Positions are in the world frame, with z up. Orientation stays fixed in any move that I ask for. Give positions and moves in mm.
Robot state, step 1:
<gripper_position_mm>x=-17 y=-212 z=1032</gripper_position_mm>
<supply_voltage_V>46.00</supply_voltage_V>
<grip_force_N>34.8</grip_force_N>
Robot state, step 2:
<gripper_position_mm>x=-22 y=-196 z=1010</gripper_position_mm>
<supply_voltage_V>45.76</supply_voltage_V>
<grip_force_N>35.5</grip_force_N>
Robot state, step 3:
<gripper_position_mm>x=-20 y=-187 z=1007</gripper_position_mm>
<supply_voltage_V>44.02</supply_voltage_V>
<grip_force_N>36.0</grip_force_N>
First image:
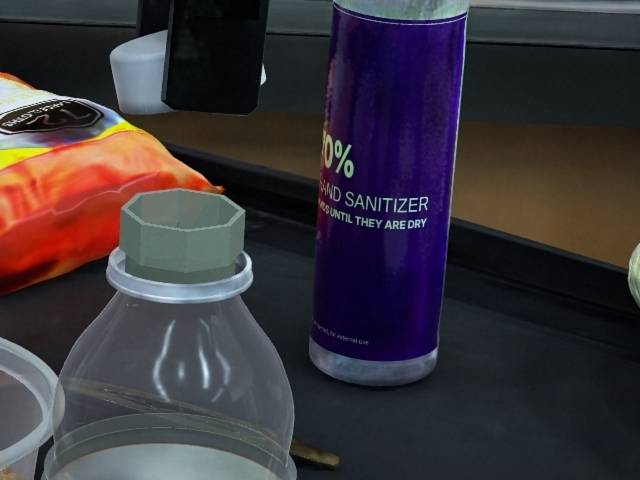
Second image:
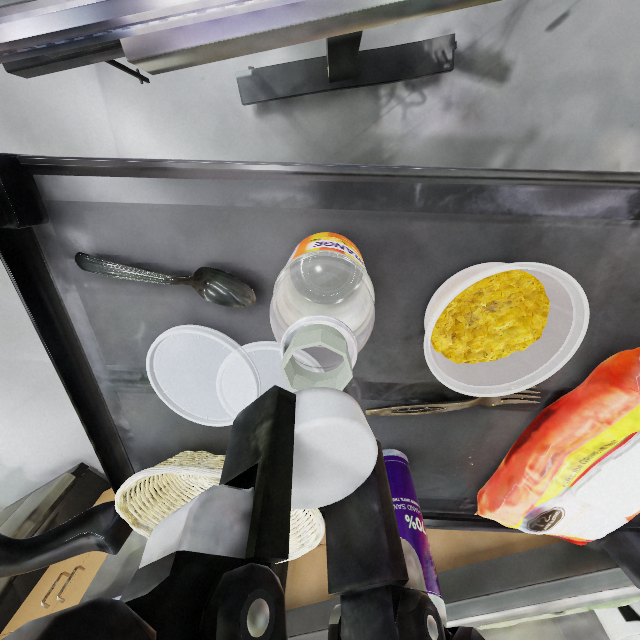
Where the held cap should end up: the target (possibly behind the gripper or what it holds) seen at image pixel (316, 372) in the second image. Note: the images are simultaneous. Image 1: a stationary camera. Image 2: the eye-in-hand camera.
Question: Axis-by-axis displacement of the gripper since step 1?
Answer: x=-3 y=25 z=-25
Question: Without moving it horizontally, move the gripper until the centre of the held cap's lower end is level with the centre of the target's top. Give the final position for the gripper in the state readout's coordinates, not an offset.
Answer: x=-20 y=-187 z=979
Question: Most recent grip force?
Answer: 36.0 N
